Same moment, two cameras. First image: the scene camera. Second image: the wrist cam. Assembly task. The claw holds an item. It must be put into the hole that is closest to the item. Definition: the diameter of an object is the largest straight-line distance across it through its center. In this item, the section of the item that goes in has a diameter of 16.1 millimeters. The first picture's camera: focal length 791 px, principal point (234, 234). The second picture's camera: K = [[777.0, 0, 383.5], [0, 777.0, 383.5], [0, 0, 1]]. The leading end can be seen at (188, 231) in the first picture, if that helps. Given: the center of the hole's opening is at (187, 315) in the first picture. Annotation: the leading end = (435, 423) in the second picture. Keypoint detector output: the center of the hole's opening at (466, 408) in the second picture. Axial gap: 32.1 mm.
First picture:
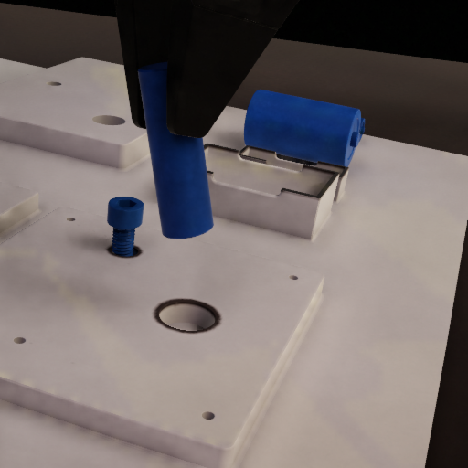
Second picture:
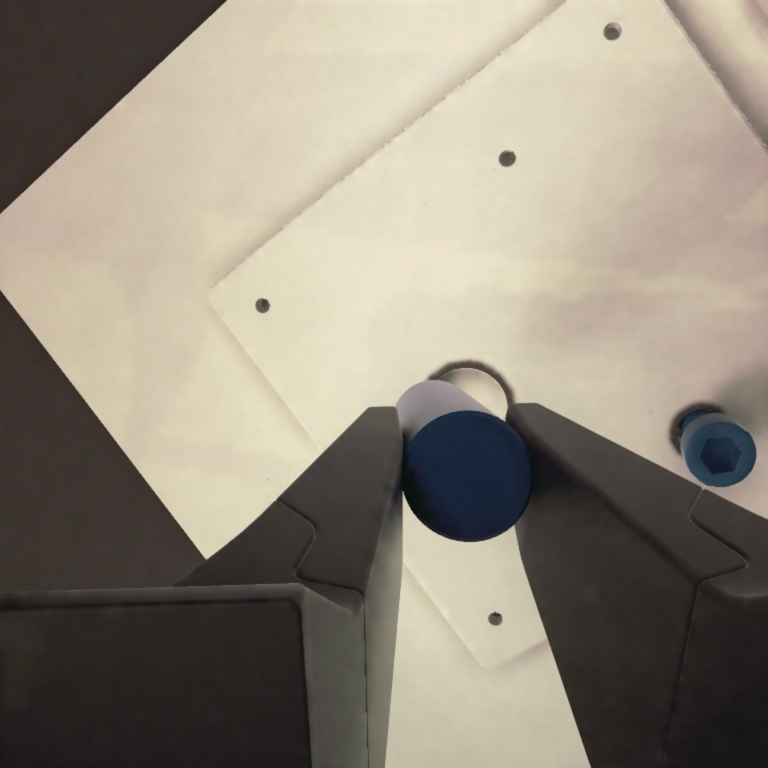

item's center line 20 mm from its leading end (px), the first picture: (179, 166)
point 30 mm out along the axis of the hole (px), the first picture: (196, 230)
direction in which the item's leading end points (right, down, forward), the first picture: [0.11, 0.94, 0.33]
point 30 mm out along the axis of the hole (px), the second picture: (452, 448)
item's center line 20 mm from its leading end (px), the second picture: (445, 440)
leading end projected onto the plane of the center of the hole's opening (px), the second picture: (452, 385)
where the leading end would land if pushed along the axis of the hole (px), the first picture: (178, 323)

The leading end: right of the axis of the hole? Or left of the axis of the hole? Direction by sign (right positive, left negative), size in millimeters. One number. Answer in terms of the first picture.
-2.5

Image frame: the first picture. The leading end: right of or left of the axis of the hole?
left

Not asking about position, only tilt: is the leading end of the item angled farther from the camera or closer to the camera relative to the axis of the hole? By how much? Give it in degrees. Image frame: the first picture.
5 degrees closer

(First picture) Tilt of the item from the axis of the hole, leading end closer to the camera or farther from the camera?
closer

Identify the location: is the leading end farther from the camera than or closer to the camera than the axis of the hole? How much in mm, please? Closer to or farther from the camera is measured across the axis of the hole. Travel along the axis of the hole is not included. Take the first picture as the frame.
5.4 mm closer

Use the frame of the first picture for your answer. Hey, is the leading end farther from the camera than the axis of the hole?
no

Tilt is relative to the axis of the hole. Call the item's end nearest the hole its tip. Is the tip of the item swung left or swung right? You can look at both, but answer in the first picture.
It's swung right.

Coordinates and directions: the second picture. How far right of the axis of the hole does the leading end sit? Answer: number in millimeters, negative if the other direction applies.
-3.0

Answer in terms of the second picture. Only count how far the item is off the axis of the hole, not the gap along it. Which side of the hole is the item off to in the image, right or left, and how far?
Left, 3.0 mm
